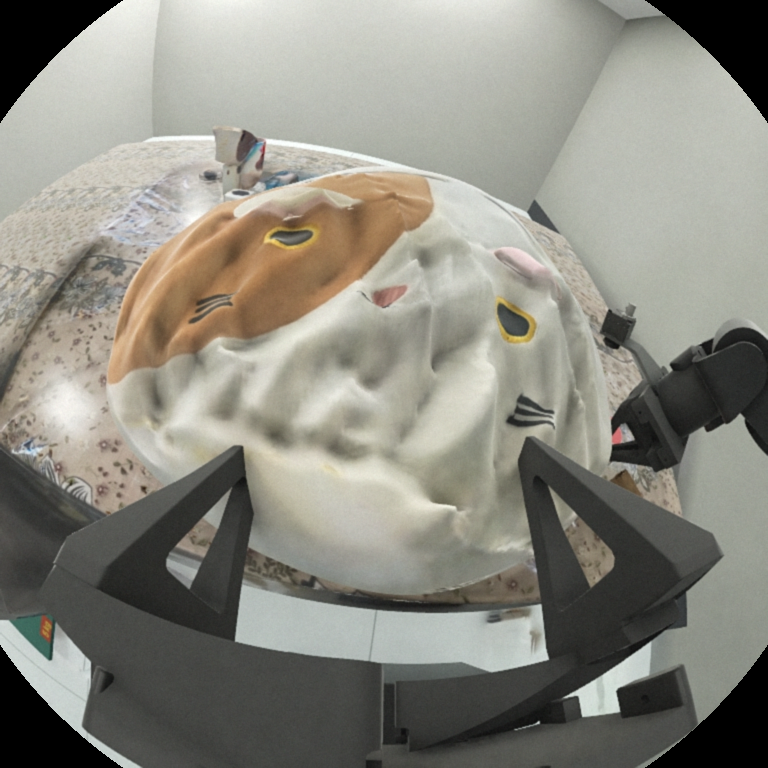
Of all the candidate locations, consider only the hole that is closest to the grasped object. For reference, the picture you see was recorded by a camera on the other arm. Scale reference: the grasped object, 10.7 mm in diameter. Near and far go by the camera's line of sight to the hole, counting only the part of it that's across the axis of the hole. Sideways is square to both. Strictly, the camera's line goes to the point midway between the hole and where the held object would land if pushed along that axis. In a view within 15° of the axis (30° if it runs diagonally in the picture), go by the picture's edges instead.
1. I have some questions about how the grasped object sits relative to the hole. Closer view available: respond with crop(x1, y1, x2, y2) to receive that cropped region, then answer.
crop(560, 430, 660, 530)
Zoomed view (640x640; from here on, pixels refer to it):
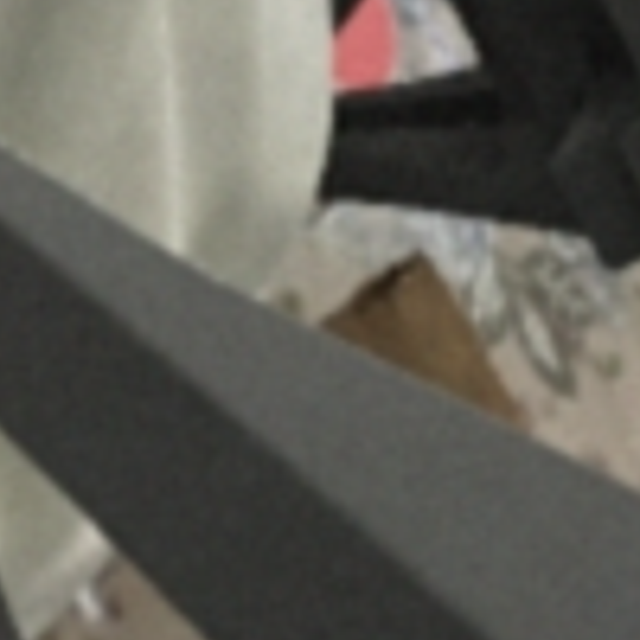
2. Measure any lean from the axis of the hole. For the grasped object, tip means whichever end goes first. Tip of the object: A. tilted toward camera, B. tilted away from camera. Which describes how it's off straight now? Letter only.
A
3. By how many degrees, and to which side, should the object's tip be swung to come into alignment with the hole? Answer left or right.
22 degrees, left
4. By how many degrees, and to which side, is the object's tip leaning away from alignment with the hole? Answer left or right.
22 degrees, right
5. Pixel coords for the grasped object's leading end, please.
(329, 205)
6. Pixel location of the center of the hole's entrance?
(381, 285)
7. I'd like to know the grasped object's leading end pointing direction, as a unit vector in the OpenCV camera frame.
[0.55, 0.45, -0.71]
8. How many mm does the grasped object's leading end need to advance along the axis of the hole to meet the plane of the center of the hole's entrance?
16.8 mm
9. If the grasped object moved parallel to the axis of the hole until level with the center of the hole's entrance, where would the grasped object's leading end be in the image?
(379, 287)
